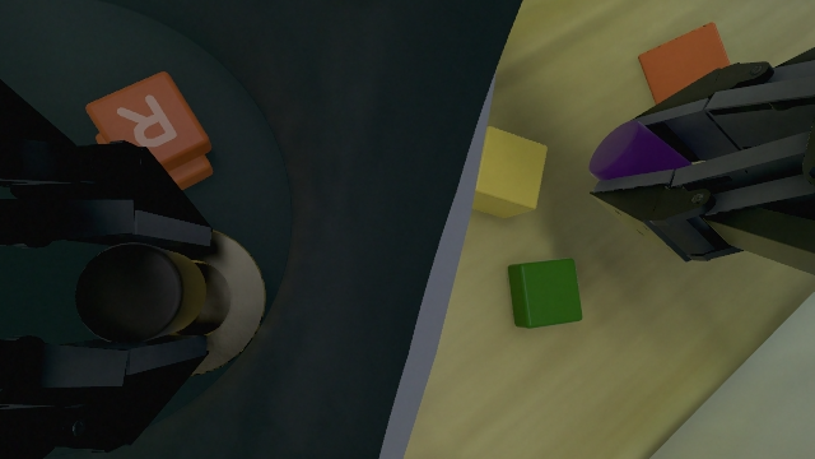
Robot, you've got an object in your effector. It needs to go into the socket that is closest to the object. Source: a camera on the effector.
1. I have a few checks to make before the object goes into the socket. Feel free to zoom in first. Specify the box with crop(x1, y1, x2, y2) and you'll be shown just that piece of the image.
crop(40, 229, 270, 459)
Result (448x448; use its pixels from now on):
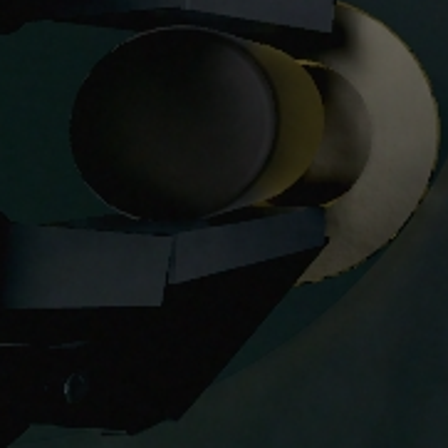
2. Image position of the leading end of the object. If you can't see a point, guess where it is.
(241, 123)
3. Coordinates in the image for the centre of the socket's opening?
(289, 138)
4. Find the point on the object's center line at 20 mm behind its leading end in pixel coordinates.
(204, 123)
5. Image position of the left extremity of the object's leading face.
(155, 123)
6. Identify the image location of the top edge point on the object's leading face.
(245, 43)
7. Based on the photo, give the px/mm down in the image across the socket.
5.5
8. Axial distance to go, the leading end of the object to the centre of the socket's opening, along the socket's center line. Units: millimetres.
Hard to tell from nearly end-on: roughly 0 to 13 mm. A look from the side would help.
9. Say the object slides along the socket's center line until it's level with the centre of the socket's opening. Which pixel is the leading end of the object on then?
(249, 122)
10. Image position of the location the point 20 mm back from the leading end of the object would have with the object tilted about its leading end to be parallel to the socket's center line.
(217, 124)
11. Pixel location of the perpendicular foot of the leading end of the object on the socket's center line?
(283, 139)
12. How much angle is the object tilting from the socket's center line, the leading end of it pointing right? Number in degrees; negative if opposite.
5
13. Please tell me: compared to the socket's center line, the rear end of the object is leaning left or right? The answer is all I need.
Left
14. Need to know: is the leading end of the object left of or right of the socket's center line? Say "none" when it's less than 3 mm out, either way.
Left
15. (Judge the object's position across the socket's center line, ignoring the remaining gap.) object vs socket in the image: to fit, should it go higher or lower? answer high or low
low
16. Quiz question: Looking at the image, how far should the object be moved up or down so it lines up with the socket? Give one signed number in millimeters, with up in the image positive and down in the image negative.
-3 mm
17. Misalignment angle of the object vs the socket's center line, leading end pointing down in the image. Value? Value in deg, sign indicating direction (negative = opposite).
0
